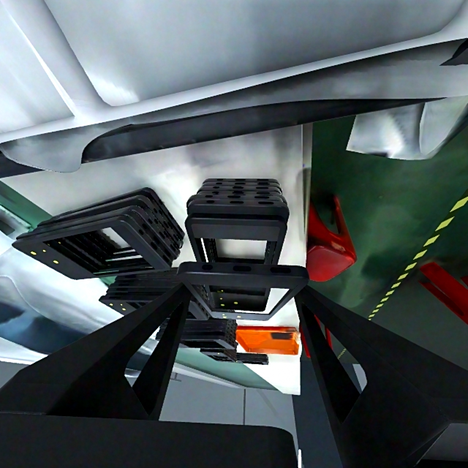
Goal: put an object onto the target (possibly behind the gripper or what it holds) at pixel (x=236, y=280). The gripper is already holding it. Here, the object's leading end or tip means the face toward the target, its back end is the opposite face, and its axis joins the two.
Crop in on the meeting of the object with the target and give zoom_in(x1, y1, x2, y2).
zoom_in(130, 160, 340, 370)
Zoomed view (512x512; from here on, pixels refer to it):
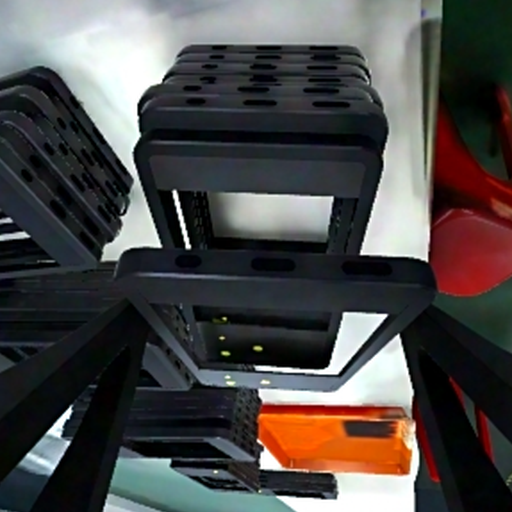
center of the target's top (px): (259, 293)
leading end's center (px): (270, 340)
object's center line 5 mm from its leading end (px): (269, 353)
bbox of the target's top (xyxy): [124, 139, 391, 372]
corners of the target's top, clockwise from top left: (124, 139), (391, 147), (328, 372), (197, 361)
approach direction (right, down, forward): [0.09, -0.69, 0.72]
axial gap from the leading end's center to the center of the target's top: 0.0186 m
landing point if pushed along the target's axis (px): (272, 297)
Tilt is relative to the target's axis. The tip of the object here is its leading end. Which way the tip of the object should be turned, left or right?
It should be turned to the right.
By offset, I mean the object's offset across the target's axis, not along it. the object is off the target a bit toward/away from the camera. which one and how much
away, 2.6 mm
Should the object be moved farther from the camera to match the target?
No
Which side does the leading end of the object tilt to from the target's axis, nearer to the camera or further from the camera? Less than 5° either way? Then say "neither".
nearer
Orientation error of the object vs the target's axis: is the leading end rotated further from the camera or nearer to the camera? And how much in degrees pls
nearer, 10°
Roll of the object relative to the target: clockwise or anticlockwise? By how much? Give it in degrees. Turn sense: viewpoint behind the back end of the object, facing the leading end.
clockwise, 1°
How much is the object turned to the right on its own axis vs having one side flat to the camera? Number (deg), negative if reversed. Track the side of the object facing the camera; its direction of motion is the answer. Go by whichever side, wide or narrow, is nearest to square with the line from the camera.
0
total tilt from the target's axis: 10°
